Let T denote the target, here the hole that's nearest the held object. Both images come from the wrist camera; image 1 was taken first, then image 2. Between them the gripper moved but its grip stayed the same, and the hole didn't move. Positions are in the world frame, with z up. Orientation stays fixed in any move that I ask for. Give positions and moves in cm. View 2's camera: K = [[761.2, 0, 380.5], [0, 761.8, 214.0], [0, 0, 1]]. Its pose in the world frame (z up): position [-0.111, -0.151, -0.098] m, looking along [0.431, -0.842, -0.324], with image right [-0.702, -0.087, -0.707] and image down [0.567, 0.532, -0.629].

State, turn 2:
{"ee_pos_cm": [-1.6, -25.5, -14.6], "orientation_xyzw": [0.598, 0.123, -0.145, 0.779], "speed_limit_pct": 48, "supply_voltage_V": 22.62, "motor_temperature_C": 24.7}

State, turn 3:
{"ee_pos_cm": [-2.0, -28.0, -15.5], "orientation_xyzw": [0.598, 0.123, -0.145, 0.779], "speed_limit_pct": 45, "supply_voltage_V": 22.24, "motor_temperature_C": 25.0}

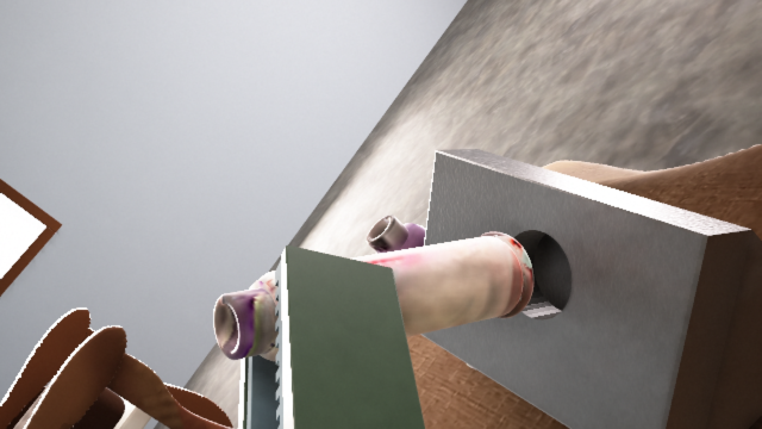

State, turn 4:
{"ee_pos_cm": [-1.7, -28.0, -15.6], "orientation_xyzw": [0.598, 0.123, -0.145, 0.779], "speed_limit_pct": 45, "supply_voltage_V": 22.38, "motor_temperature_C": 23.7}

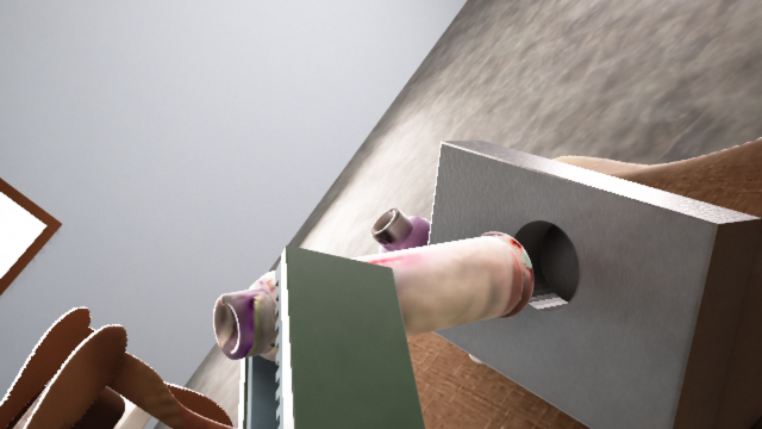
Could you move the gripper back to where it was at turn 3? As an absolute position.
[-2.0, -28.0, -15.5]
